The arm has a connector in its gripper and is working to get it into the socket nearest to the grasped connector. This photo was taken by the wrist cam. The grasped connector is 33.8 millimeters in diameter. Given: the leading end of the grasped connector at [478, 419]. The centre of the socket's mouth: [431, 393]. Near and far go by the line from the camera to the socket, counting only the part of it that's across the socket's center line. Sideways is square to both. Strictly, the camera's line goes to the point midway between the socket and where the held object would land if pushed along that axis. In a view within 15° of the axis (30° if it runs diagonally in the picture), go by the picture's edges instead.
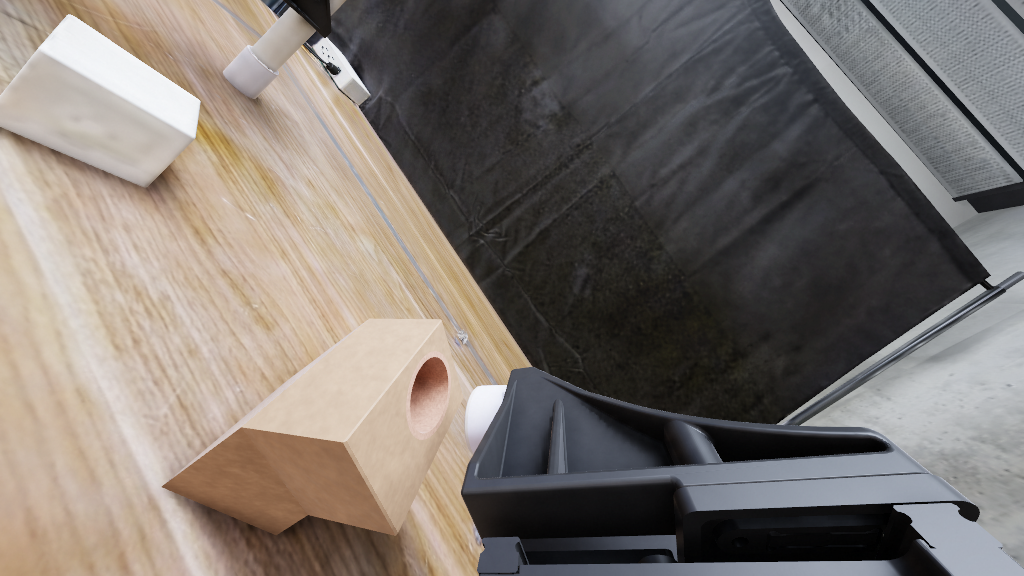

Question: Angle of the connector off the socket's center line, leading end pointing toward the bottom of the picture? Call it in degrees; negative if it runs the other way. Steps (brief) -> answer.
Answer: Leading end at [478, 419]
10 mm back along its center line: [496, 420]
If it were straight, that would be at [497, 421]
The difference has a component of 1.8 px toward the top of the picture
At about 2.15 px/mm, that's 1.8 / 2.15 = 0.8 mm
Its rear end leans asin(0.8 / 10) = 5° that way, so its leading end points toward the bottom of the picture
Answer: +5

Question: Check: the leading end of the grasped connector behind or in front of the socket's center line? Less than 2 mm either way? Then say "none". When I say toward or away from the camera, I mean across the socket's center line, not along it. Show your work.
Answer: Leading end at [478, 419], socket at [431, 393]
Gap along the axis ≈ 23.5 mm
Pushed straight in, it lands at [438, 415]
Its miss has a component of 10.4 px away from the viewer
Scale that way ≈ 0.92 px/mm
Offset = 10.4 / 0.92 = 11.3 mm
Answer: behind

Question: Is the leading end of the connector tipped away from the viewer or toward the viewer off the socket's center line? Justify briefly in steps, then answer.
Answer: Leading end at [478, 419]
10 mm back along its center line: [496, 420]
If it were straight, that would be at [497, 421]
The difference has a component of 0.5 px toward the viewer
At about 0.59 px/mm, that's 0.5 / 0.59 = 0.8 mm
Its rear end leans asin(0.8 / 10) = 5° that way, so its leading end points away from the viewer
Answer: away

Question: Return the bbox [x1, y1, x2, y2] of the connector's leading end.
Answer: [463, 385, 491, 456]

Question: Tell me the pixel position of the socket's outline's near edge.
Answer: [411, 390]

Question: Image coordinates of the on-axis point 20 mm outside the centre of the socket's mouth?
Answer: [467, 396]

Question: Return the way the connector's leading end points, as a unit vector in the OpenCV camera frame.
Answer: [-0.94, 0.12, 0.31]

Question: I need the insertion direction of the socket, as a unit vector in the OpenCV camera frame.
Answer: [-0.96, 0.02, 0.27]

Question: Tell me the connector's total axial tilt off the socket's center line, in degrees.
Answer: 7
